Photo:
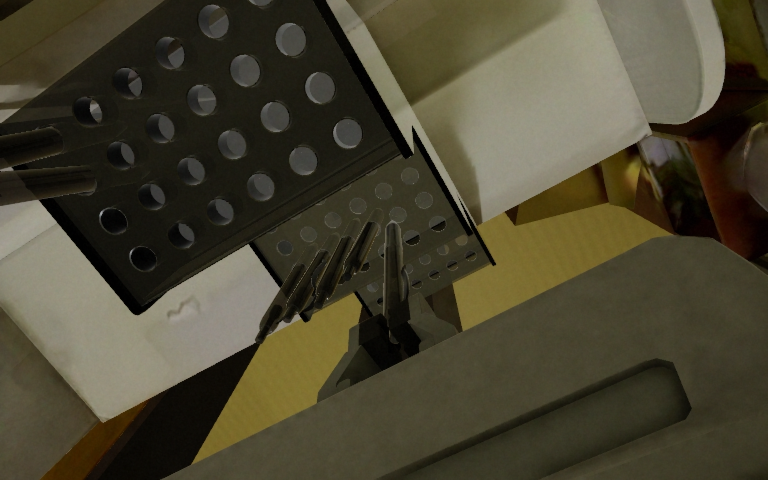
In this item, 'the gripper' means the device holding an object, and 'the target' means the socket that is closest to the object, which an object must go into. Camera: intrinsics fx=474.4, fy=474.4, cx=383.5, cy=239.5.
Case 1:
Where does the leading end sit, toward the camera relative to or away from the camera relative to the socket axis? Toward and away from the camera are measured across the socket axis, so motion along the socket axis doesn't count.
Away
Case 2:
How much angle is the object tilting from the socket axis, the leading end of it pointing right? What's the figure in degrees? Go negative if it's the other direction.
-3
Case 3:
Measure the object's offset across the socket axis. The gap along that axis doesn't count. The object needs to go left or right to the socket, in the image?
Right
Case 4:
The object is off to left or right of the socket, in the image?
Left
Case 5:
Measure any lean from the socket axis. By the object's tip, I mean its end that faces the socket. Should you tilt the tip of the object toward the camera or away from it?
away
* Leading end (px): x=392, y=222
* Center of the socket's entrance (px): x=397, y=215
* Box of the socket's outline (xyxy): [390, 207, 405, 223]
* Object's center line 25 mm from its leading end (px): x=393, y=235
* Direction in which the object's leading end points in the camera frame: [0.01, -0.36, 0.93]
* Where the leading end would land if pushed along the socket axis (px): x=392, y=220
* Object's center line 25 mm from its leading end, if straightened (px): x=391, y=233
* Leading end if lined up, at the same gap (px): x=397, y=217
